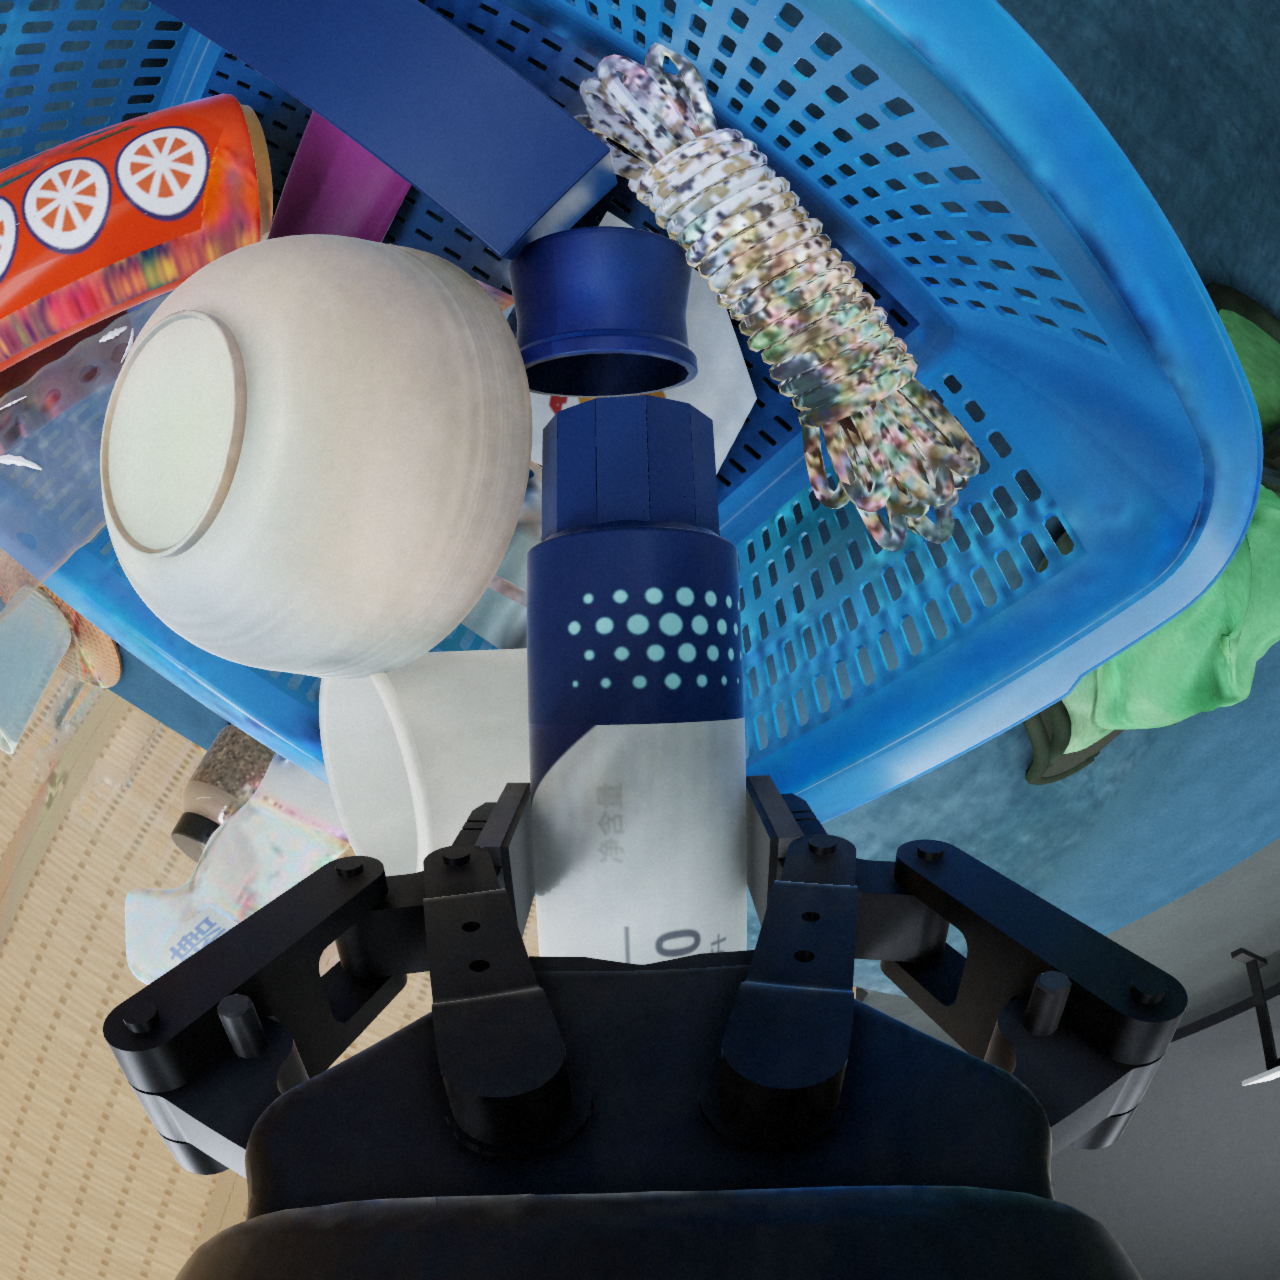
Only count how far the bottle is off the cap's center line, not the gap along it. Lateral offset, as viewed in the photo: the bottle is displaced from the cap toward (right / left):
Right
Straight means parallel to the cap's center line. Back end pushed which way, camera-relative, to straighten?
Away from the camera.
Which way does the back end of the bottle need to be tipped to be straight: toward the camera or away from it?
The back end needs to be tipped away from the camera.
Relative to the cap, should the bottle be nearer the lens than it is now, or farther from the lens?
Farther
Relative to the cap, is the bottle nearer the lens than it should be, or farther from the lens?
Nearer
